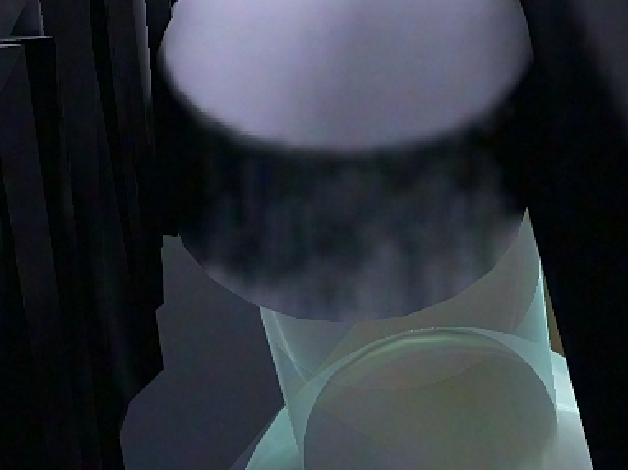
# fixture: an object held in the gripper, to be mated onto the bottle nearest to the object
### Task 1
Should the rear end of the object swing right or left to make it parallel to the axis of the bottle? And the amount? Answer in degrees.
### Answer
8.0° left
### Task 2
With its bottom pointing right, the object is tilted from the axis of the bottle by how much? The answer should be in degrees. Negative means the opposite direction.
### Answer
-8.0
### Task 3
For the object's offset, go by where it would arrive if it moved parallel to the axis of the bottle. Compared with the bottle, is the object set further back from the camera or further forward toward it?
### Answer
Further forward
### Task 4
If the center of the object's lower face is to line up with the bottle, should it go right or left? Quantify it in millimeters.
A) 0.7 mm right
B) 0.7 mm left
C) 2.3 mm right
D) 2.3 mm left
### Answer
C
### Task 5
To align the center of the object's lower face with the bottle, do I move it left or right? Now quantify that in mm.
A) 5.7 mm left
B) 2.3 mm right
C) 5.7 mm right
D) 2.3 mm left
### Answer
B
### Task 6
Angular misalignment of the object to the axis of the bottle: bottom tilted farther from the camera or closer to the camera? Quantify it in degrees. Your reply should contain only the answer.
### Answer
1.6° farther
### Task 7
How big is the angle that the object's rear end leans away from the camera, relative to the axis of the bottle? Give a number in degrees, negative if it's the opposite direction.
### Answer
-1.6
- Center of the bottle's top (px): (396, 263)
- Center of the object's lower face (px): (349, 184)
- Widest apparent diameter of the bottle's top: 285 px
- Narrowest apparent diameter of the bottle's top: 224 px
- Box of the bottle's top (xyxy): [257, 162, 539, 390]
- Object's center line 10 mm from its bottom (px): (346, 70)
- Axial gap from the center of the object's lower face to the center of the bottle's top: 11.4 mm
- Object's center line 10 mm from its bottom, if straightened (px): (325, 71)
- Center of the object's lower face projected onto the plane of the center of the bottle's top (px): (373, 297)
